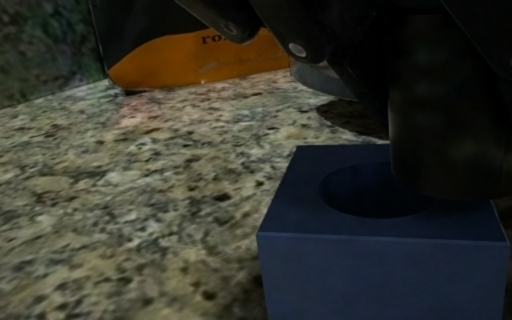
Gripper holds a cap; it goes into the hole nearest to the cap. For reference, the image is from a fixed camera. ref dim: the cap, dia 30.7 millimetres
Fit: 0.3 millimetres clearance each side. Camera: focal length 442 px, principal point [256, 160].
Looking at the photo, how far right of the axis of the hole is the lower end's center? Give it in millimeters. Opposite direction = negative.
19.0
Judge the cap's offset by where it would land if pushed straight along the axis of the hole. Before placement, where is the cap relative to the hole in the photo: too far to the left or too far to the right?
It's too far to the right.
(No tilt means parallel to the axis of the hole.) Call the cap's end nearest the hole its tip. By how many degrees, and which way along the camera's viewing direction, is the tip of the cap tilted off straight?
3° away from the camera
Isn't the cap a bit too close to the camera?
Yes
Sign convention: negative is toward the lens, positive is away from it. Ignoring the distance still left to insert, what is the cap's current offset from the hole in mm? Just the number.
-6.5
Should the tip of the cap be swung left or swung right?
It should be swung left.
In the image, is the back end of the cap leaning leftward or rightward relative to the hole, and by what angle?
Leftward, 2°
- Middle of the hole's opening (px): [378, 186]
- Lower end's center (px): [462, 164]
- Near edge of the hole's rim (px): [372, 218]
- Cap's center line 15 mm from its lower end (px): [463, 101]
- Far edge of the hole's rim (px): [382, 161]
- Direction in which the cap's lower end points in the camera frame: [0.17, 0.89, 0.43]
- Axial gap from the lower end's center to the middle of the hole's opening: 10.0 mm
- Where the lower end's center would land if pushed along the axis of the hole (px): [459, 203]
